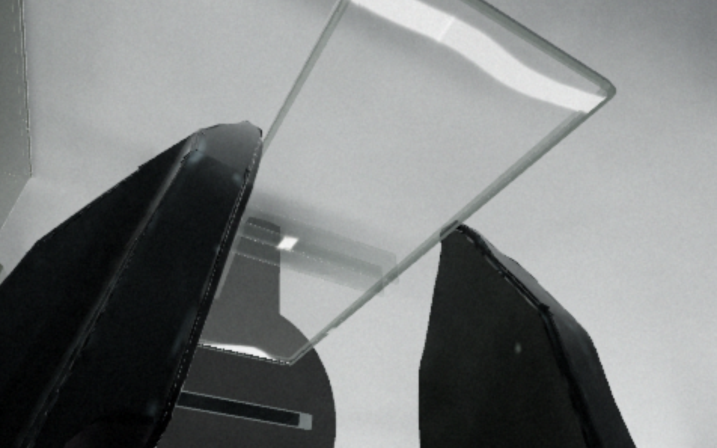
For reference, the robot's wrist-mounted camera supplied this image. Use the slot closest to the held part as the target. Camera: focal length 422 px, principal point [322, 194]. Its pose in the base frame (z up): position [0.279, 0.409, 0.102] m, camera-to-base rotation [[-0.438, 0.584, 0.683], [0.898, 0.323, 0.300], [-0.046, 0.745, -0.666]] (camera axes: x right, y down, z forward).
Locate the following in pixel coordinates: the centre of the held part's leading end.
[227, 349]
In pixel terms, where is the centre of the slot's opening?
[232, 408]
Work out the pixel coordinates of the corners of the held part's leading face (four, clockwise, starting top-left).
[159, 331], [289, 359], [288, 366], [157, 338]
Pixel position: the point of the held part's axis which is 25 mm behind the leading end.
[259, 312]
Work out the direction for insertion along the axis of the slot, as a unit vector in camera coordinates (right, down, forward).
[-0.44, 0.58, 0.68]
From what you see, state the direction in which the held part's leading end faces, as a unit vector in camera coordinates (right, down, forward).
[-0.47, 0.61, 0.64]
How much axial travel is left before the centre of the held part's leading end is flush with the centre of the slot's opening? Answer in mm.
7.7 mm
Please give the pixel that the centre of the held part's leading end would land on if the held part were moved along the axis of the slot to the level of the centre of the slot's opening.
[219, 358]
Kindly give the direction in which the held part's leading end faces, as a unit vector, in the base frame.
[1.00, -0.03, 0.05]
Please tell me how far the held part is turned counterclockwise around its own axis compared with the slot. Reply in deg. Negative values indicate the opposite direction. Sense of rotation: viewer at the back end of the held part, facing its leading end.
+1
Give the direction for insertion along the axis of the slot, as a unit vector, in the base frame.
[1.00, 0.00, 0.00]
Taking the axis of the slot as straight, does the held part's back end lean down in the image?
no
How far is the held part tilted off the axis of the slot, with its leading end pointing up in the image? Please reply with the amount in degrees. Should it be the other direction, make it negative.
-3
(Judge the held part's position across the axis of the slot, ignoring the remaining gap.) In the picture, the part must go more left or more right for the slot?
More right
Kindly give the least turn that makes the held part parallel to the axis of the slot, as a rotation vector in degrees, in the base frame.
[0, 3, 2]
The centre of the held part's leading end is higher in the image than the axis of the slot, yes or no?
yes
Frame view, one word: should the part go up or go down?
down
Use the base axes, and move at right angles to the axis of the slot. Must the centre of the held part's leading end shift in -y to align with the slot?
no
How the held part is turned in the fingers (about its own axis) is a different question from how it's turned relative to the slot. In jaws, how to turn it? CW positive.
+8°
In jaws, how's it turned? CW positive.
-8°
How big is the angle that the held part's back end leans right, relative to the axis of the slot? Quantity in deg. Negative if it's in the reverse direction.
+2
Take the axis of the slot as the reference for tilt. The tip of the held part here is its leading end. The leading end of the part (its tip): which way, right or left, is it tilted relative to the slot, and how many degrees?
Left, 2°
